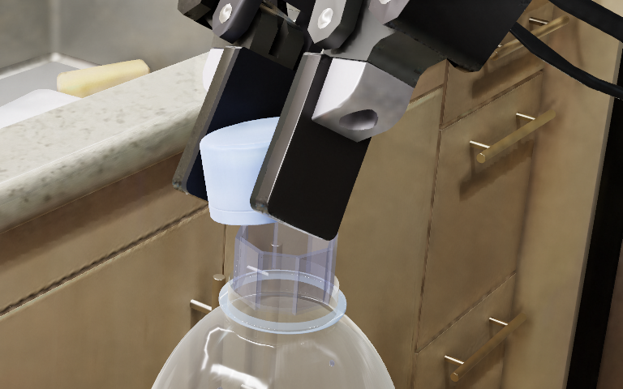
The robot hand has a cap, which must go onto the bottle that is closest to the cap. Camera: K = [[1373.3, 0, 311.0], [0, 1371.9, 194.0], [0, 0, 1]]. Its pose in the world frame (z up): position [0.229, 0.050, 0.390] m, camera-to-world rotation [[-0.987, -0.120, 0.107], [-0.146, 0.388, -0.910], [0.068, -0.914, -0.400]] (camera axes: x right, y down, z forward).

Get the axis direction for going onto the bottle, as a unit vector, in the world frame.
[0.00, 0.00, -1.00]
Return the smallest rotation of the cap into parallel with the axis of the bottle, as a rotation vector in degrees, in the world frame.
[-7, -14, 0]
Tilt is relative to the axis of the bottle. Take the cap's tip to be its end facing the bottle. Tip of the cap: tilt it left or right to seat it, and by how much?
Left by 12.5°
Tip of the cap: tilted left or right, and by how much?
Right by 12.5°
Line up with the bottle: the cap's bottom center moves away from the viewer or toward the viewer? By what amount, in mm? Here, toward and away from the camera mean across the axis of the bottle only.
5.0 mm toward
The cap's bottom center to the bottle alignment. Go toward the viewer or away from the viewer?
Toward
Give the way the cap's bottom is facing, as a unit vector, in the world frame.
[-0.24, 0.12, -0.96]
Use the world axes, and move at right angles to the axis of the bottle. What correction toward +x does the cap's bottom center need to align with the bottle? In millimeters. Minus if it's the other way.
-4.4
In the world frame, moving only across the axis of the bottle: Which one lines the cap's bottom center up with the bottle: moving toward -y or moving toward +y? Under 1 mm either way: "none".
+y
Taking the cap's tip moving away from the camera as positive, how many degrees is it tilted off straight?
-8.9°
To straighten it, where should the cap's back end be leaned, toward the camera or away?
It should be leaned toward the camera.
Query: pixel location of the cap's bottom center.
[273, 206]
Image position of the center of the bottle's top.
[287, 234]
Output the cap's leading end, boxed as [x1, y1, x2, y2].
[210, 187, 335, 225]
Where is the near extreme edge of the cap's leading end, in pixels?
[269, 224]
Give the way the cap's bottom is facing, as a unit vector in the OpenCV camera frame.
[0.15, 0.96, 0.25]
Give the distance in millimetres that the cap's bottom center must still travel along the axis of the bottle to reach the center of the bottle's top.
4.9 mm
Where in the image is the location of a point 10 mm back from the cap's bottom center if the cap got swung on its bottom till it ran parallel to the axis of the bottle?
[275, 167]
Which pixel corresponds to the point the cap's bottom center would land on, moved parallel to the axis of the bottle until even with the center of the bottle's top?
[272, 225]
